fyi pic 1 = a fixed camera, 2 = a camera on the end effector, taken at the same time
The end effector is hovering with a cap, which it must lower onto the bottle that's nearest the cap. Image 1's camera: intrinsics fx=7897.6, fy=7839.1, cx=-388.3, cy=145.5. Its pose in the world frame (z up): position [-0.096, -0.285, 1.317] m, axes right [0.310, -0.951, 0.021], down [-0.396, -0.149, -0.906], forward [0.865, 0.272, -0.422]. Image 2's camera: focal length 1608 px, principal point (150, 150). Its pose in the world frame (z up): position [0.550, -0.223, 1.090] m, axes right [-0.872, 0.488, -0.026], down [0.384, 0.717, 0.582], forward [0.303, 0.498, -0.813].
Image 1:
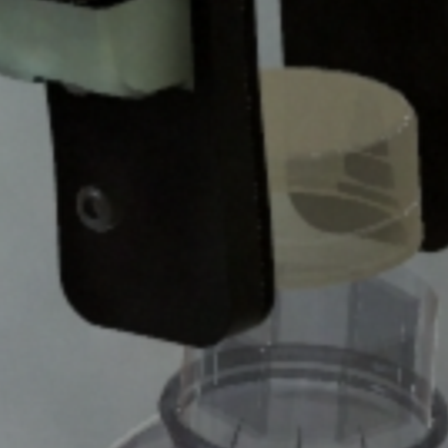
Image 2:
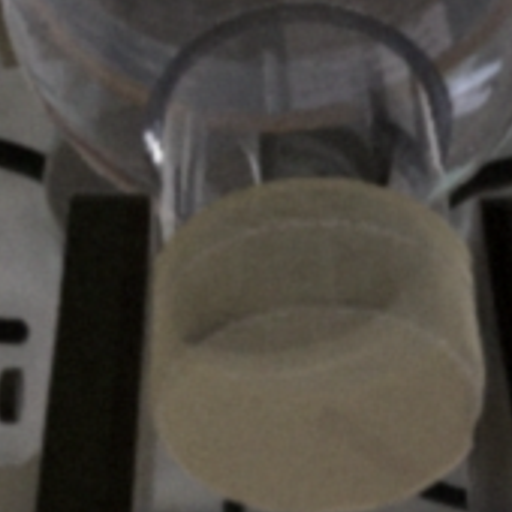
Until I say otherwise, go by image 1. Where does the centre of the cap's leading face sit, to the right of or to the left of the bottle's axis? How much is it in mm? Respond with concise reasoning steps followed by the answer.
Leading end at (280, 237), bottle at (311, 309)
Gap along the axis ≈ 6.5 mm
Pushed straight on, it lands at (276, 297)
Its miss has a component of 35.7 px to the left
Scale that way ≈ 10.31 px/mm
Offset = 35.7 / 10.31 = 3.5 mm
So: 3.5 mm left
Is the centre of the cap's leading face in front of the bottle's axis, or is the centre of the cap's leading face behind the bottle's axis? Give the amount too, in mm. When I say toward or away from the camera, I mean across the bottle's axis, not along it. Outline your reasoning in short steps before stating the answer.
Image 1: leading end at (280, 237), bottle at (311, 309)
Image 2: leading end at (311, 297), bottle at (303, 211)
Let g be the gap along the axis, d the offset away from image 1's camera, and s the offset to the right in image 1
s ≈ -3.5 mm
In image 1 it looks 6.8 mm out along the axis: 0.9 g + 0.44 d = 6.8
In image 2 it looks 0.1 mm across the axis (right is positive): -0.83 d - 0.56 s = 0.1
Solving: g = 6.5 mm, d = 2.2 mm
So: 2.2 mm behind
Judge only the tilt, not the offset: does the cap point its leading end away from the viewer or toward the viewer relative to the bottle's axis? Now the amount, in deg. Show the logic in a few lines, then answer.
If it were straight, the cap would be seen about 65° from end-on
It's seen about 69° from end-on
Its tail end leans 69 - 65 = 4° away from the viewer, so its leading end points toward the viewer
So: 4° toward
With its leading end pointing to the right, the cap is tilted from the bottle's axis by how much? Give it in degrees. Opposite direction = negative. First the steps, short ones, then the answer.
Leading end at (280, 237)
10 mm back along its center line: (279, 142)
If it were straight, that would be at (286, 145)
The difference has a component of 7.0 px to the left
At about 10.38 px/mm, that's 7.0 / 10.38 = 0.7 mm
Its tail end leans asin(0.7 / 10) = 4° that way, so its leading end points to the right
So: 4
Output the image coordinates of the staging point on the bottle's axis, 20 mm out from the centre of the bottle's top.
(323, 124)
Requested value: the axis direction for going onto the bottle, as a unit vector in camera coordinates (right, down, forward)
[-0.02, 0.91, 0.42]
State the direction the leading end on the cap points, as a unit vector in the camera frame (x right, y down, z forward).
[0.04, 0.94, 0.35]
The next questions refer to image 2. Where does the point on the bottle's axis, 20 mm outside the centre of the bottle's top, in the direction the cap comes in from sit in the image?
(316, 372)
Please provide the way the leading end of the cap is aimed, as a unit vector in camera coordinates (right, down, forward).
[0.03, -0.66, 0.75]
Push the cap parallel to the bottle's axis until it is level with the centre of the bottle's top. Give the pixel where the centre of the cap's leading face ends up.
(307, 248)
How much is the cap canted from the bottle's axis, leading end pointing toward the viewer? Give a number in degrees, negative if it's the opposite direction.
5
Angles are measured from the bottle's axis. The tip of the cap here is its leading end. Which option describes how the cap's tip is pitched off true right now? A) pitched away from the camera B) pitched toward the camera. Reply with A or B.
B
